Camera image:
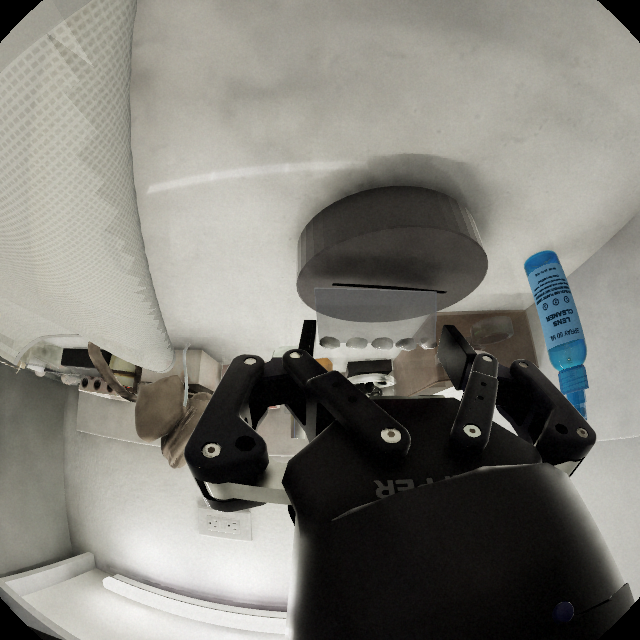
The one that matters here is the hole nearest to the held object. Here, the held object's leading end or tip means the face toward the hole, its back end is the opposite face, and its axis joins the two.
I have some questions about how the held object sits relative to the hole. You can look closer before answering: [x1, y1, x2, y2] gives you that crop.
[200, 160, 440, 400]
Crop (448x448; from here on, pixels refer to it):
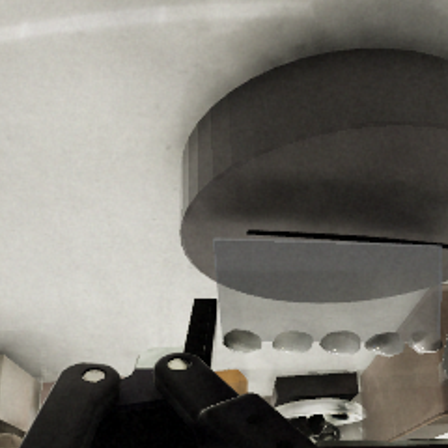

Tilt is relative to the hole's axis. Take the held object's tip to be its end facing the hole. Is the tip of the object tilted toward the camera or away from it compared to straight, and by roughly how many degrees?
Toward the camera, 8°

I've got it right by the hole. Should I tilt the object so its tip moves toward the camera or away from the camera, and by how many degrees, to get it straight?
Tip away from the camera, 8°

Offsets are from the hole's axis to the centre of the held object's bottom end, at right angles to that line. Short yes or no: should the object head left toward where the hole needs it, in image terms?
No

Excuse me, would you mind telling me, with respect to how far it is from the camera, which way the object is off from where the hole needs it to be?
Too near the camera

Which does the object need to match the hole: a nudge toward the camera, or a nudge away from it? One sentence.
It needs a nudge away from the camera.

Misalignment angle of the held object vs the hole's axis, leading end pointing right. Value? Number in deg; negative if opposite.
2
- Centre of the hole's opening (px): [362, 239]
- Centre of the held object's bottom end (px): [335, 241]
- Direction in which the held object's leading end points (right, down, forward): [-0.02, -0.97, 0.23]
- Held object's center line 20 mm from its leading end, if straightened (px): [342, 301]
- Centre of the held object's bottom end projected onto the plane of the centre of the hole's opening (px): [334, 230]
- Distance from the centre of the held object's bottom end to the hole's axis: 12.3 mm
